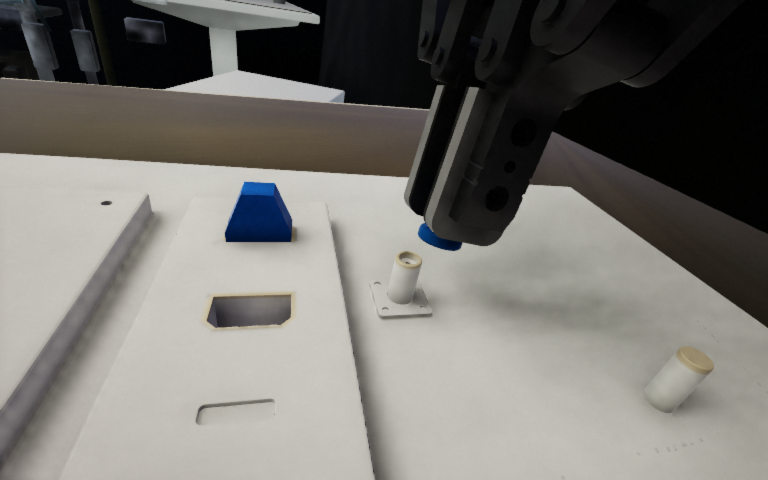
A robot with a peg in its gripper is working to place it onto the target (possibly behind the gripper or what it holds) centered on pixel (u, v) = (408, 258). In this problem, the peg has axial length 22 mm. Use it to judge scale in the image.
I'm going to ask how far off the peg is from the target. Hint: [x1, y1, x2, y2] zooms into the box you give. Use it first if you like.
[370, 190, 490, 310]
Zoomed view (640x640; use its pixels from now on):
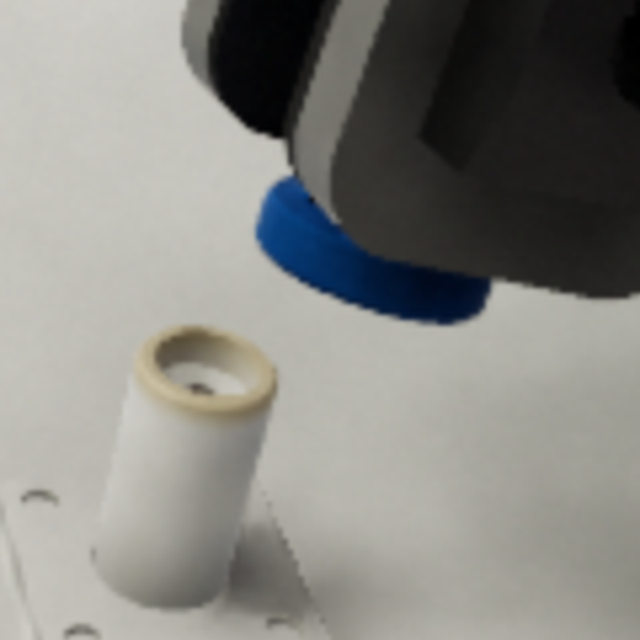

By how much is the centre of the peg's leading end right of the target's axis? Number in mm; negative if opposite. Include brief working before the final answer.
Bottom at [366, 276], target at [207, 362]
Gap along the axis ≈ 4.4 mm
Pushed straight on, it lands at [349, 339]
Its miss has a component of 131.2 px right
Scale that way ≈ 17.47 px/mm
Offset = 131.2 / 17.47 = 7.5 mm
So: 7.5

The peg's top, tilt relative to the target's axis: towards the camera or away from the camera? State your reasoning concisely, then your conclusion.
If it were straight, the peg would be seen about 60° from end-on
It's seen about 73° from end-on
Its top leans 73 - 60 = 13° away from the camera, so its bottom points towards the camera
So: away

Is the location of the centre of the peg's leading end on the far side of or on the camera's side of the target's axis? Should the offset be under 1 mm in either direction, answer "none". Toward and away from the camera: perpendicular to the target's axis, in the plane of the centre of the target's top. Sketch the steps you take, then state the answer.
Bottom at [366, 276], target at [207, 362]
Gap along the axis ≈ 4.4 mm
Pushed straight on, it lands at [349, 339]
Its miss has a component of 57.5 px away from the camera
Scale that way ≈ 9.51 px/mm
Offset = 57.5 / 9.51 = 6.0 mm
So: far side

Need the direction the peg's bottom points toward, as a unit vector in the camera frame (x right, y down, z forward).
[-0.26, 0.91, 0.32]

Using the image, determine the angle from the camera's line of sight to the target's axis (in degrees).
56°

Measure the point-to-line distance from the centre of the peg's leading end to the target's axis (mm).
9.6 mm
